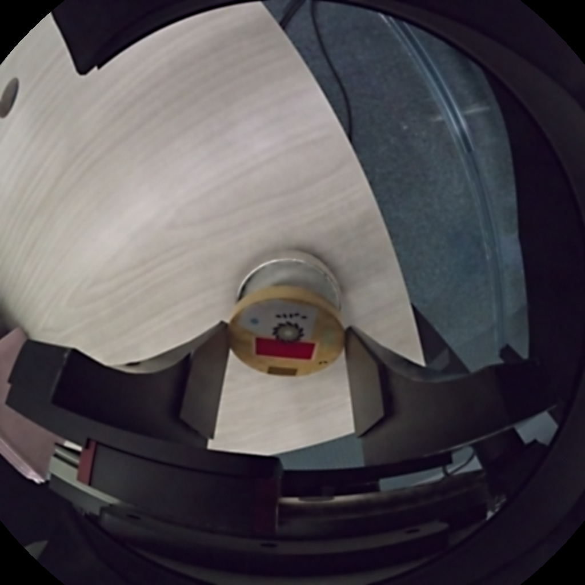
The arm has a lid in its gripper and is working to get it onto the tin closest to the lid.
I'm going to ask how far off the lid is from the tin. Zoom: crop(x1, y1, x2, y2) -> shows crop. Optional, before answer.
crop(160, 190, 390, 420)
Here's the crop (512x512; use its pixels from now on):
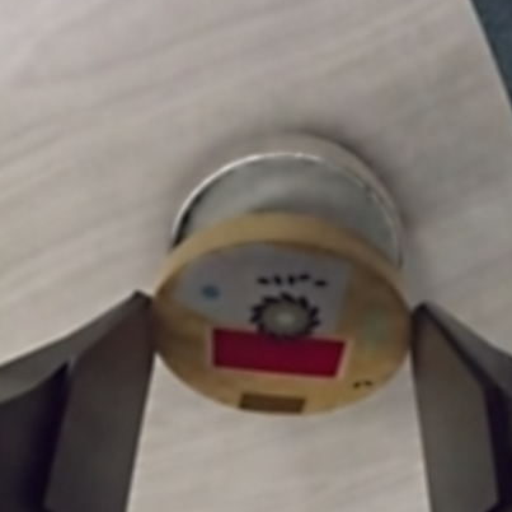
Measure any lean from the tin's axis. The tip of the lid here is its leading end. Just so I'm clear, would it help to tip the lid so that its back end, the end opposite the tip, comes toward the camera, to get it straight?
Yes
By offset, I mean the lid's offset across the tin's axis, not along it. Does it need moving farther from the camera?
No.
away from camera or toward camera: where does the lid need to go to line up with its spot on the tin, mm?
toward camera, 9.8 mm
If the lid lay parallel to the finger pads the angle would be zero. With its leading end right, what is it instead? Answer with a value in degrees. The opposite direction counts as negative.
1
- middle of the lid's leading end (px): (281, 317)
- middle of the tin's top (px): (284, 266)
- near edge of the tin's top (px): (289, 149)
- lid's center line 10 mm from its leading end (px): (279, 345)
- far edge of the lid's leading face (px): (278, 393)
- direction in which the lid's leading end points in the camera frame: [0.03, -0.61, 0.79]
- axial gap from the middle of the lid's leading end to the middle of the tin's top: 10.9 mm
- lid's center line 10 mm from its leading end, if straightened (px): (280, 338)
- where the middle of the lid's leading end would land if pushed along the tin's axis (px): (281, 297)
